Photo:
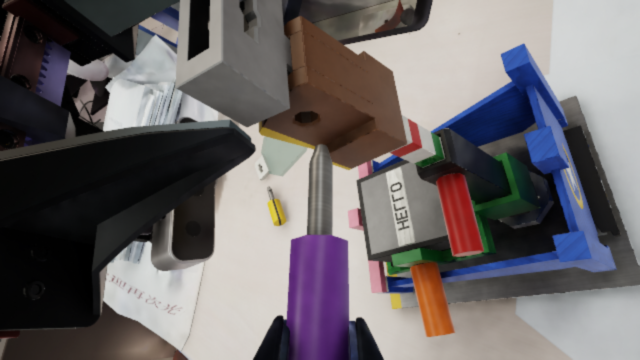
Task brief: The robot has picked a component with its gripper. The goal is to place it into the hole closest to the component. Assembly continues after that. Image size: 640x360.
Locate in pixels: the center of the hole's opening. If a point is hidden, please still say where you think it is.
(306, 118)
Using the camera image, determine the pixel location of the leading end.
(321, 146)
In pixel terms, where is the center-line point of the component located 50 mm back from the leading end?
(318, 321)
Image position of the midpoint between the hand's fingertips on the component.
(319, 332)
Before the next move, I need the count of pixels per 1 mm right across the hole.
3.1
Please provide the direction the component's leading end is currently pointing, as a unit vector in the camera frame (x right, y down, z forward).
[0.02, -0.90, 0.44]
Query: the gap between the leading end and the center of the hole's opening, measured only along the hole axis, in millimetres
11.1 mm
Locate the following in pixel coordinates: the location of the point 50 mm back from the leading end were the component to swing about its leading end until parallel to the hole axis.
(340, 321)
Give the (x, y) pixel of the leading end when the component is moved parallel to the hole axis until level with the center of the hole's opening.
(317, 115)
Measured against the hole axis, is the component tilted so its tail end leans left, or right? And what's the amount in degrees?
Left, 6°
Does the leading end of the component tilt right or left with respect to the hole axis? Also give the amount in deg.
Right, 6°
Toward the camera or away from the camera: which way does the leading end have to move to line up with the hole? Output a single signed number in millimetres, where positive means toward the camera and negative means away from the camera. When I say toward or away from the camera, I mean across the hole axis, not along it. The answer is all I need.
-1.5
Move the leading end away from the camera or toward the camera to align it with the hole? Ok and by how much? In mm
Away, 1.5 mm
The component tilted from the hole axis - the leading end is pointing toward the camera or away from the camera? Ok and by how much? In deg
Away, 4°
